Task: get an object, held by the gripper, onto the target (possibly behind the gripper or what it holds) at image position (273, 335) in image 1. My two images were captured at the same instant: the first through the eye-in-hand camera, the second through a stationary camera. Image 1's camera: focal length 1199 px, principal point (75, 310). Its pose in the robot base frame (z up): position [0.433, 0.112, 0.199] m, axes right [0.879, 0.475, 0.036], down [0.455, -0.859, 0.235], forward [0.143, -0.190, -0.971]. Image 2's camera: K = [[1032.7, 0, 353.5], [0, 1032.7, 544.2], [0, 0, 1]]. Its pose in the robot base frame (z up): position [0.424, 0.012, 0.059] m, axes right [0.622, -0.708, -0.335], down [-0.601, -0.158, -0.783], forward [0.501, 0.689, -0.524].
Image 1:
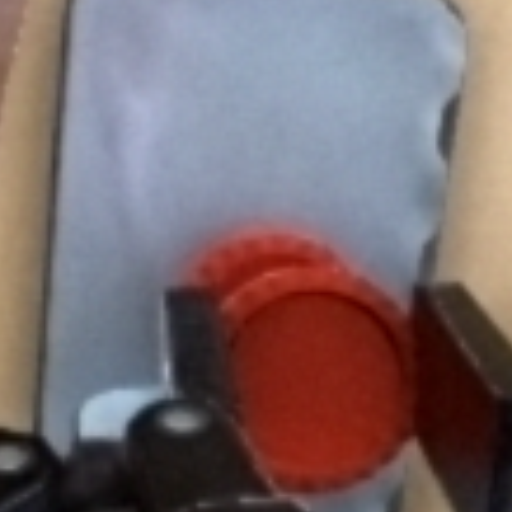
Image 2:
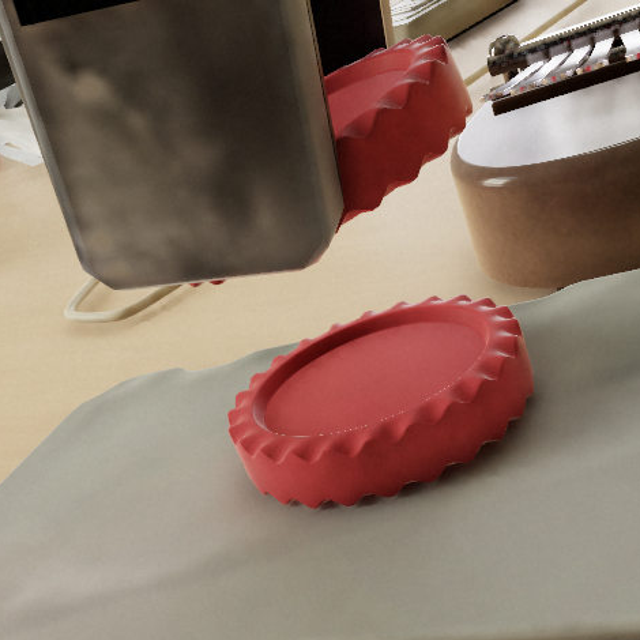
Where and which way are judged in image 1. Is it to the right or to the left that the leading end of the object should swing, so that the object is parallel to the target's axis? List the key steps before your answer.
Leading end at (305, 376)
10 mm back along its center line: (317, 387)
If it were straight, that would be at (321, 397)
The difference has a component of 4.0 px to the left
At about 7.3 px/mm, that's 4.0 / 7.3 = 0.5 mm
Its tail end leans asin(0.5 / 10) = 3° that way, so its leading end points to the right
So: Left

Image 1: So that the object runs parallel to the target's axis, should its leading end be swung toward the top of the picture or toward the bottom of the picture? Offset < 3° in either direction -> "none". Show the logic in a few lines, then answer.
Leading end at (305, 376)
10 mm back along its center line: (317, 387)
If it were straight, that would be at (321, 397)
The difference has a component of 10.1 px toward the top of the picture
At about 7.04 px/mm, that's 10.1 / 7.04 = 1.4 mm
Its tail end leans asin(1.4 / 10) = 8° that way, so its leading end points toward the bottom of the picture
So: Up

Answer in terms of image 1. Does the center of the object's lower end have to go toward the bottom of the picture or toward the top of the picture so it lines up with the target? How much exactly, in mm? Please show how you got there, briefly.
Leading end at (305, 376), target at (273, 335)
Gap along the axis ≈ 18.2 mm
Pushed straight on, it lands at (279, 343)
Its miss has a component of 8.2 px toward the bottom of the picture
Scale that way ≈ 6.09 px/mm
Offset = 8.2 / 6.09 = 1.3 mm
So: 1.3 mm up
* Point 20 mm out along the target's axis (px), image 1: (300, 371)
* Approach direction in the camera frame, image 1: [-0.04, -0.23, 0.97]
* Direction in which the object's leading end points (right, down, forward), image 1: [0.02, -0.09, 1.00]
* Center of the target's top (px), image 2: (367, 366)
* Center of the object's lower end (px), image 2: (320, 190)
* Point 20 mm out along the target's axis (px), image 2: (297, 179)
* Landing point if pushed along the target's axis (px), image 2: (382, 358)
